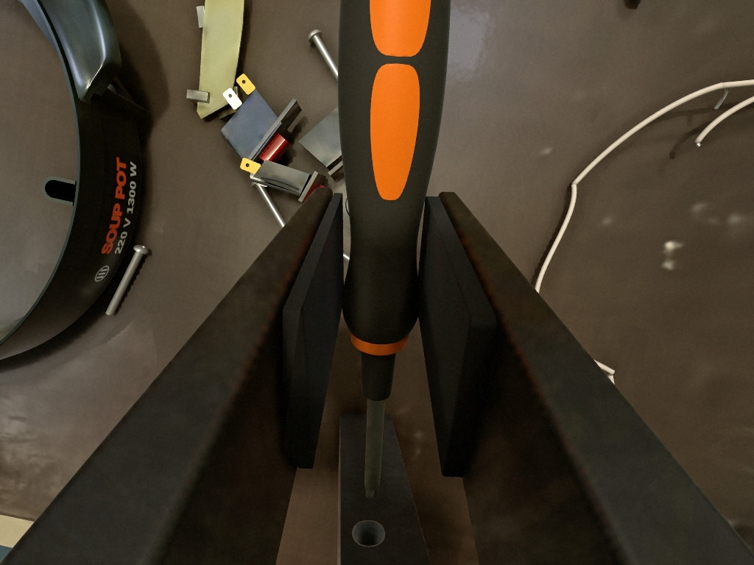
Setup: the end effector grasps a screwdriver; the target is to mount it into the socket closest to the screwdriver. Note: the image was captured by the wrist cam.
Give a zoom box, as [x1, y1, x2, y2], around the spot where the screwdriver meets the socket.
[290, 395, 460, 565]
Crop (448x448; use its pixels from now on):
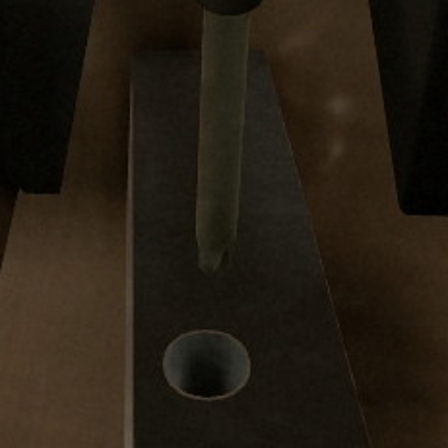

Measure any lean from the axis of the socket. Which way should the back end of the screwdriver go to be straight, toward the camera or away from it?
Away from the camera, by 17°.

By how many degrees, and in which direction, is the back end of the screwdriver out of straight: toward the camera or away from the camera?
17°, toward the camera
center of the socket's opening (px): [206, 363]
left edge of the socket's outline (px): [165, 361]
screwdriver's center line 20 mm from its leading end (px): [219, 165]
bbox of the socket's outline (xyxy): [166, 332, 247, 397]
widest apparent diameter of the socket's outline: 81 px
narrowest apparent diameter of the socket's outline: 65 px
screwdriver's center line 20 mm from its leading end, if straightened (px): [221, 129]
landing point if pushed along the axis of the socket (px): [209, 364]
